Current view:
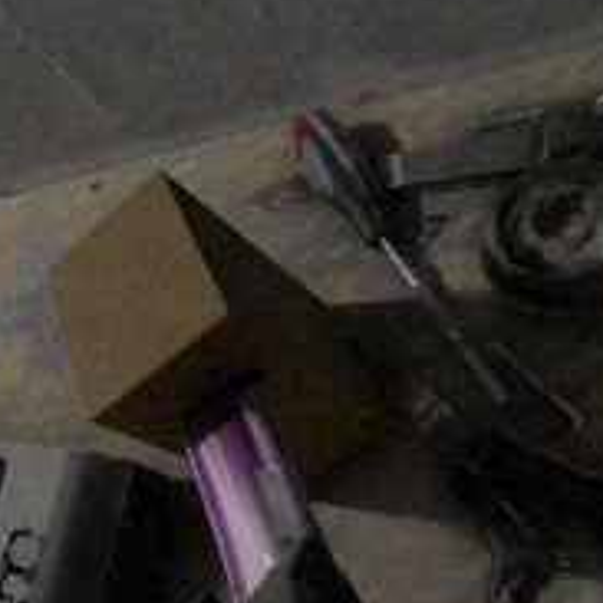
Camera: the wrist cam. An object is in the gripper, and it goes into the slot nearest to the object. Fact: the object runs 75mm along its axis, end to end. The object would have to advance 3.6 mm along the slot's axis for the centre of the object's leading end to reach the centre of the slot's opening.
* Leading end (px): (216, 409)
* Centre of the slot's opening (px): (222, 398)
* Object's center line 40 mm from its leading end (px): (270, 560)
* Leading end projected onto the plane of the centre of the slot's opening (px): (211, 398)
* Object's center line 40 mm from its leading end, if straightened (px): (279, 561)

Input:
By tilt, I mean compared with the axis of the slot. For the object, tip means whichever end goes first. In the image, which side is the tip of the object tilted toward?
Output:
Right

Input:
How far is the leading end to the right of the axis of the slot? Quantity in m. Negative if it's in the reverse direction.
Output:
-0.0024

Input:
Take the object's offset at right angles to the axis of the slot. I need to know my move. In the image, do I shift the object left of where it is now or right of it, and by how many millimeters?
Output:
Right of it, 2.4 mm

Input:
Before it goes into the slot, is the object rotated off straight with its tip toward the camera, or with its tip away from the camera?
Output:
It's rotated with its tip away from the camera.

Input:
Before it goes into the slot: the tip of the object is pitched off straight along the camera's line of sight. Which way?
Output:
Away from the lens

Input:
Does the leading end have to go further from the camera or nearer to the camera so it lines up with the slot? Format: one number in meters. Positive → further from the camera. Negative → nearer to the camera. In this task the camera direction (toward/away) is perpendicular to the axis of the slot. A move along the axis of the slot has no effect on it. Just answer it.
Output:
0.0021
